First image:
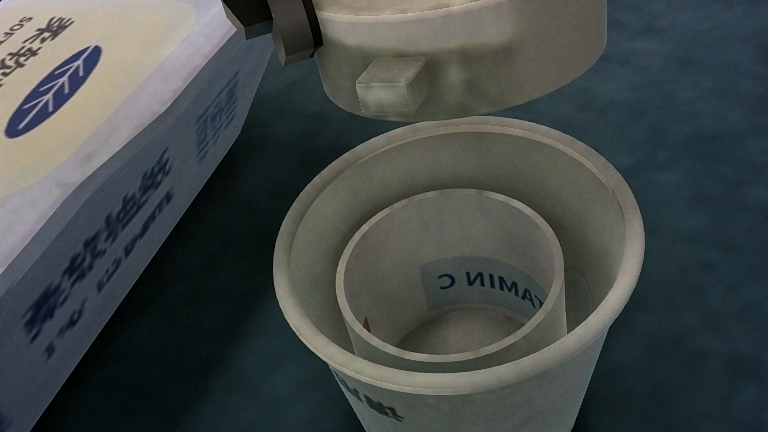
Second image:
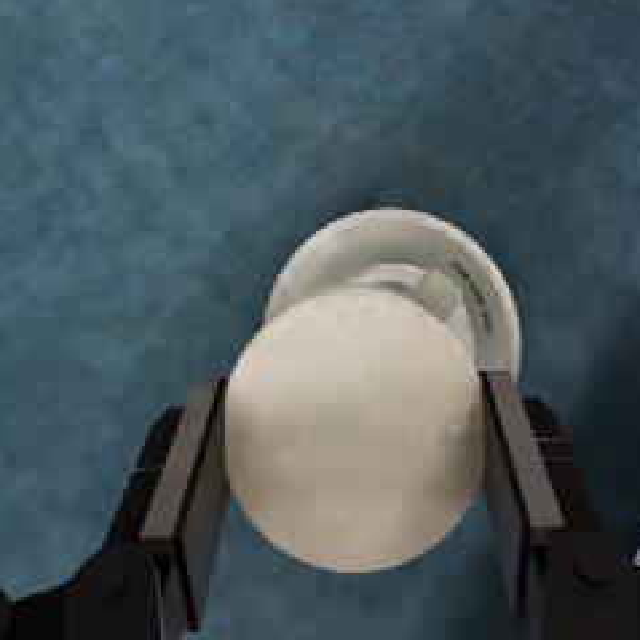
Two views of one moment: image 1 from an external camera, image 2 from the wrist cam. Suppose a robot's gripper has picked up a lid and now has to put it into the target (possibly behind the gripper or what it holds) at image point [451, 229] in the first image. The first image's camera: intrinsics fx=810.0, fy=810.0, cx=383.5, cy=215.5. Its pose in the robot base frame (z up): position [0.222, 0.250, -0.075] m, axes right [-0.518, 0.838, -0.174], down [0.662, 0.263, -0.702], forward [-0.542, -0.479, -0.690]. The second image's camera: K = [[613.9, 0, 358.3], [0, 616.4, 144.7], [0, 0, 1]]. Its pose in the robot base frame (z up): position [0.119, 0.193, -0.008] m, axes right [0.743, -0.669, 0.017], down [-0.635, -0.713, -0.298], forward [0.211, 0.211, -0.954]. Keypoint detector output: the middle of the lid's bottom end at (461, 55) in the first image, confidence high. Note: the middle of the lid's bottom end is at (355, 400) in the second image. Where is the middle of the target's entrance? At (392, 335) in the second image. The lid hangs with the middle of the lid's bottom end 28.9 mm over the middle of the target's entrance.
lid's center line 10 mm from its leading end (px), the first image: (452, 4)
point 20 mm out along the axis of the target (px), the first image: (438, 153)
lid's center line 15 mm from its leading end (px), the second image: (354, 423)
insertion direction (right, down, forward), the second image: [-0.02, 0.30, 0.95]
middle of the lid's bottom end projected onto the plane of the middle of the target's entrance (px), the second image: (354, 390)
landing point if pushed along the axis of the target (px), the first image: (476, 169)
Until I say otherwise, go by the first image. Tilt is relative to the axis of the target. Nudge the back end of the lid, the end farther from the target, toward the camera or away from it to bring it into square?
Toward the camera
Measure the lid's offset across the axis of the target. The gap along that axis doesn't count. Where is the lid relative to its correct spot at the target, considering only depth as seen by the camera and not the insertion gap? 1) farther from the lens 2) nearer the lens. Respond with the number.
1
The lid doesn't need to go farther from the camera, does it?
No, it doesn't.
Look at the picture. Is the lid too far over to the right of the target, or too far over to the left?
right
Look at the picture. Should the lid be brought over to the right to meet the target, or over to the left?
left
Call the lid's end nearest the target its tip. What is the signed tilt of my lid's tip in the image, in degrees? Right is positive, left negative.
2°
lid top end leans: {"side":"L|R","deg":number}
{"side":"L","deg":2}
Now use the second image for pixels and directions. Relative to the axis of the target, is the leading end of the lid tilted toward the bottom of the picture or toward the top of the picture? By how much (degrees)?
up, 12°
